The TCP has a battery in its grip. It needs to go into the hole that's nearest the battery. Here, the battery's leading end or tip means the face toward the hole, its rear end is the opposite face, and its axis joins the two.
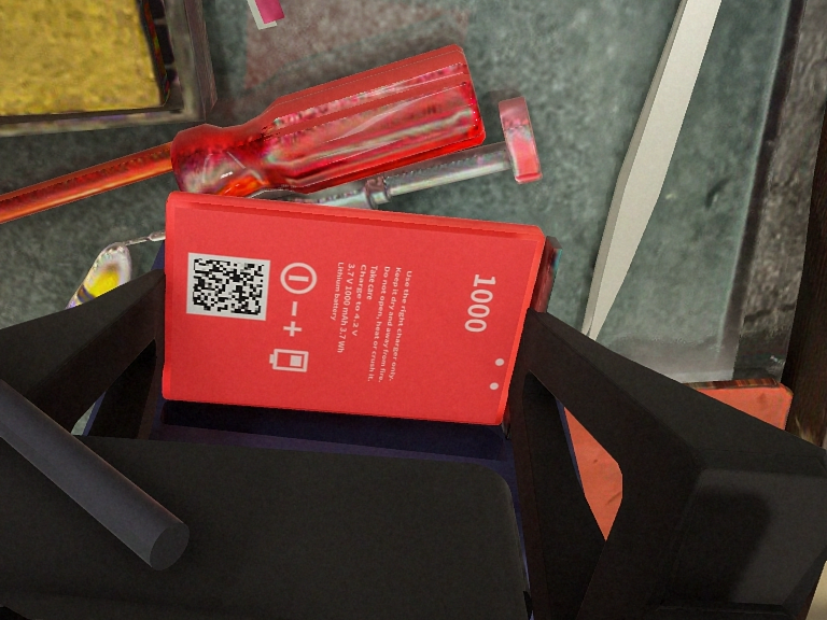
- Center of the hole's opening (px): [337, 426]
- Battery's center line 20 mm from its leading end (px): [353, 325]
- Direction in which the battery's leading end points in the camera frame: [-0.14, 0.87, 0.47]
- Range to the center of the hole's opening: 19.0 cm
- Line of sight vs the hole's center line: 48°
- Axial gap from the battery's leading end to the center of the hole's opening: 7 mm
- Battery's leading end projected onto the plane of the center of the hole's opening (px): [338, 440]
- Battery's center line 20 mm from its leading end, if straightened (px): [354, 331]
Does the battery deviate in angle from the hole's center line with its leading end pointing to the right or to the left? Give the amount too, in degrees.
1° right
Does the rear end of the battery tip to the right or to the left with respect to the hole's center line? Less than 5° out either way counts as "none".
none
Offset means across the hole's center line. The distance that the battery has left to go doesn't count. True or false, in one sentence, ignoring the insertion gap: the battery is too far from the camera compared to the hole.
False, it is not too far from the camera.
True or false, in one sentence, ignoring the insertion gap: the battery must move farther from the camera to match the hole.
True, it must move farther from the camera.
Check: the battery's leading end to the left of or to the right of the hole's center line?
Right
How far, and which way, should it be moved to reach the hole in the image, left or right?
1 mm left
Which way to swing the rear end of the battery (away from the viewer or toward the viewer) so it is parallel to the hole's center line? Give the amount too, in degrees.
6° toward
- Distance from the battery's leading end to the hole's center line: 4 mm
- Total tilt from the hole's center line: 6°
